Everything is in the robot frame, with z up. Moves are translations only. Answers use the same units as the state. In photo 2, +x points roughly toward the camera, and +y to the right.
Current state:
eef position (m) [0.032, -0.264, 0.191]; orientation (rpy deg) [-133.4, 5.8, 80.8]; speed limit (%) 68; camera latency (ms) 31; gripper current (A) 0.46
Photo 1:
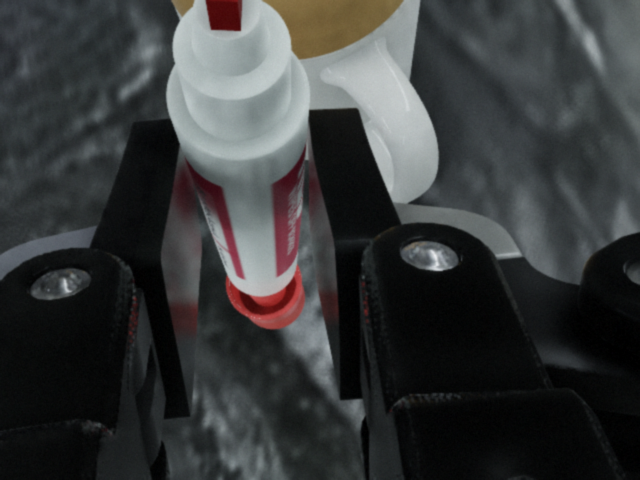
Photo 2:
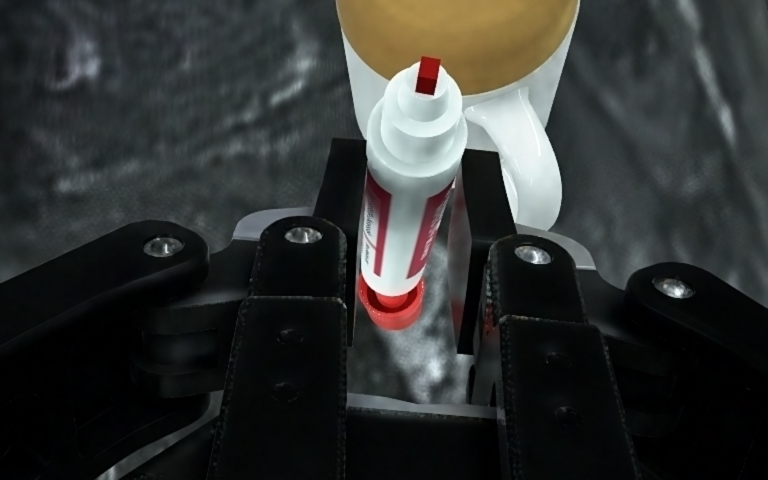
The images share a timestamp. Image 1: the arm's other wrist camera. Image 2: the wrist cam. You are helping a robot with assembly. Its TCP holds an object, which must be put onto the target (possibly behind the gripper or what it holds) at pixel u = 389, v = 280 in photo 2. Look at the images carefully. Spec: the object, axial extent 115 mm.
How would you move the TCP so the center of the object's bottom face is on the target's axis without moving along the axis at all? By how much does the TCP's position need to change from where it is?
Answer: [0.003, -0.001, 0.000]
